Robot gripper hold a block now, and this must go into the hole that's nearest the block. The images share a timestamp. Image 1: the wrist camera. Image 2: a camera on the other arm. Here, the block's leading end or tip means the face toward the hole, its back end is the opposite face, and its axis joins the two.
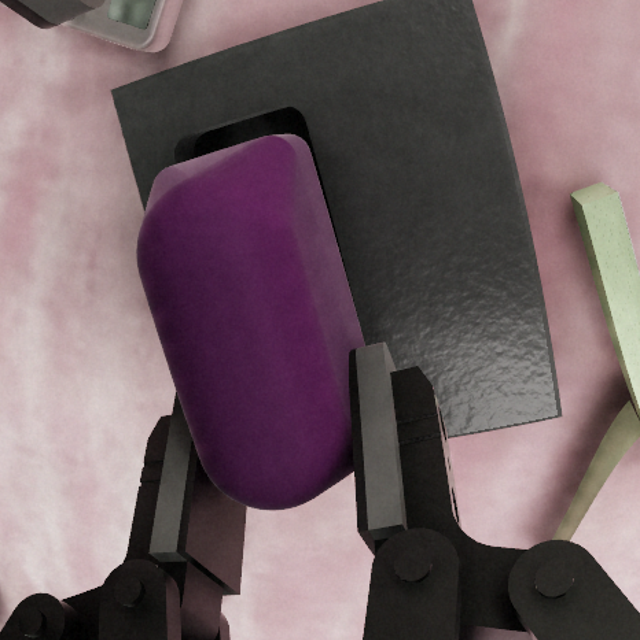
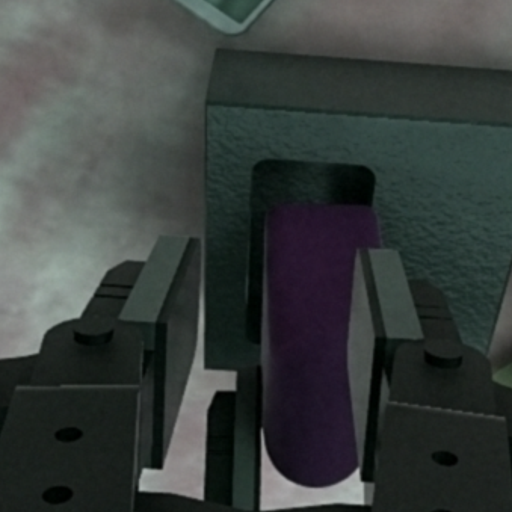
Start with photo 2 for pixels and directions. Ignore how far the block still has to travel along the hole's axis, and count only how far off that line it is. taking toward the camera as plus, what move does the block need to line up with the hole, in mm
+4.9 mm
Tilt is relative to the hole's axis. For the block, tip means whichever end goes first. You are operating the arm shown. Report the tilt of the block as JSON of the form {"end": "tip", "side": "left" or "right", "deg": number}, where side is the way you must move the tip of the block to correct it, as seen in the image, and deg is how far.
{"end": "tip", "side": "right", "deg": 4}
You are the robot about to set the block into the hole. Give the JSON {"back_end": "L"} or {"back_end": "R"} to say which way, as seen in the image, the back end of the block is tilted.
{"back_end": "R"}
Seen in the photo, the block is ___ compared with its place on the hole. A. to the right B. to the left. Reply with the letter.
A
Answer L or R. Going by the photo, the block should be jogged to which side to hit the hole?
L
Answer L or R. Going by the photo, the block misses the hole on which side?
R
